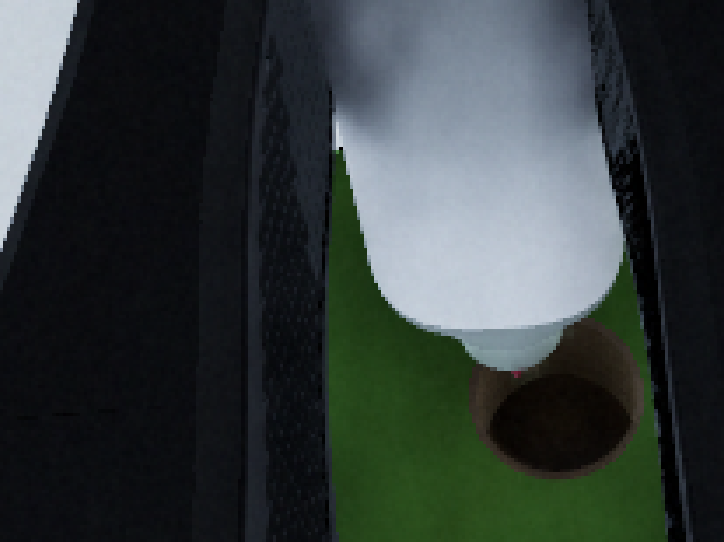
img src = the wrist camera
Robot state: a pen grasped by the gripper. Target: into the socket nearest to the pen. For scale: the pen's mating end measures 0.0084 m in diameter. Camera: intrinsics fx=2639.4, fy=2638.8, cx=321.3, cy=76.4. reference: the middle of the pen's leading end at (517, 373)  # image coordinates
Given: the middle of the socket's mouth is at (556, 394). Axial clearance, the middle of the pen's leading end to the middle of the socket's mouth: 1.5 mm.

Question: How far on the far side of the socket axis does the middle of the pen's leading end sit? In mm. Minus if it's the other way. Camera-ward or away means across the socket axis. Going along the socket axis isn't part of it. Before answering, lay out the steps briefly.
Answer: Leading end at (517, 373), socket at (556, 394)
Gap along the axis ≈ 1.5 mm
Pushed straight in, it lands at (518, 379)
Its miss has a component of 19.0 px farther from the camera
Scale that way ≈ 13.4 px/mm
Offset = 19.0 / 13.4 = 1.4 mm
So: 1.4

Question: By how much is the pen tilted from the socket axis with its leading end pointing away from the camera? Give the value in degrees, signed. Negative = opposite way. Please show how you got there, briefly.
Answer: Leading end at (517, 373)
30 mm back along its center line: (487, 163)
If it were straight, that would be at (496, 217)
The difference has a component of 56.0 px farther from the camera
At about 15.13 px/mm, that's 56.0 / 15.13 = 3.7 mm
Its tail end leans asin(3.7 / 30) = 7° that way, so its leading end points closer to the camera
So: -7

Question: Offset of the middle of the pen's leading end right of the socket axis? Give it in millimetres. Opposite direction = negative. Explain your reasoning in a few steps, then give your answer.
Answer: Leading end at (517, 373), socket at (556, 394)
Gap along the axis ≈ 1.5 mm
Pushed straight in, it lands at (518, 379)
Its miss has a component of 35.4 px left
Scale that way ≈ 14.02 px/mm
Offset = 35.4 / 14.02 = 2.5 mm
So: -2.5

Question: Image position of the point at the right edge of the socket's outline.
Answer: (635, 386)

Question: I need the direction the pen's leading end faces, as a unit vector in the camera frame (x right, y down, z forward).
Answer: [0.12, 0.52, 0.84]

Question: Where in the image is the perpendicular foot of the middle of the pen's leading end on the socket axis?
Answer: (555, 388)
